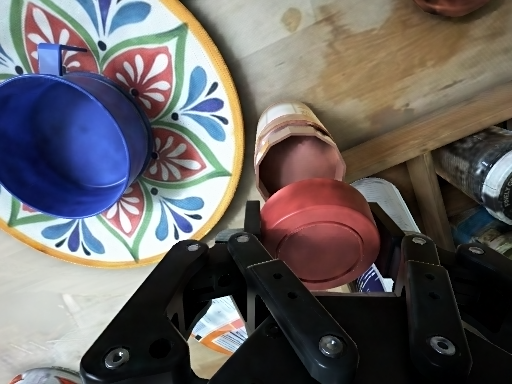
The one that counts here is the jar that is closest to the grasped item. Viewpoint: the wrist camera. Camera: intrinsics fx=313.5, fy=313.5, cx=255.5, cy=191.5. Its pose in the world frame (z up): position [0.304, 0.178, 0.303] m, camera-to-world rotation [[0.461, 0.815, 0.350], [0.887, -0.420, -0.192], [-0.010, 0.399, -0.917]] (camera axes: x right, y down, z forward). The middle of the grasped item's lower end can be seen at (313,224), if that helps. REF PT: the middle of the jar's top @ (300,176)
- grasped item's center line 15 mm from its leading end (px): (318,246)
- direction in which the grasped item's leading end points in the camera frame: [0.00, -0.59, 0.81]
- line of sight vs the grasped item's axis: 43 degrees
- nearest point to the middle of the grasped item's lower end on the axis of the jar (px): (306,193)
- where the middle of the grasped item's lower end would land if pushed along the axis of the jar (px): (307,205)
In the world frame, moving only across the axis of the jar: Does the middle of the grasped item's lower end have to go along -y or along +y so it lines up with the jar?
+y
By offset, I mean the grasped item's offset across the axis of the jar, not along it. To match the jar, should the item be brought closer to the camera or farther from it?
Closer
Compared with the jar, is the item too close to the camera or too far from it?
Too far
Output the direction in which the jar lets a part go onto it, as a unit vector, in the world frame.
[0.00, 0.00, -1.00]
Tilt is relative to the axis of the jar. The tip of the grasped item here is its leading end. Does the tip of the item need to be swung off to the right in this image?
No.
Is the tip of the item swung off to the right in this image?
Yes.
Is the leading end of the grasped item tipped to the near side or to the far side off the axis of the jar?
near side
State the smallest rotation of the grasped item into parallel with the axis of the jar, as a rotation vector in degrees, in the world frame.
[-5, -11, 0]
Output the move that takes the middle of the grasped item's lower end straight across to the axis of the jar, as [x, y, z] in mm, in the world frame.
[-17.4, 3.8, 0.0]
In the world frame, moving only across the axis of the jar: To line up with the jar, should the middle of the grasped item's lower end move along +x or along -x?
-x
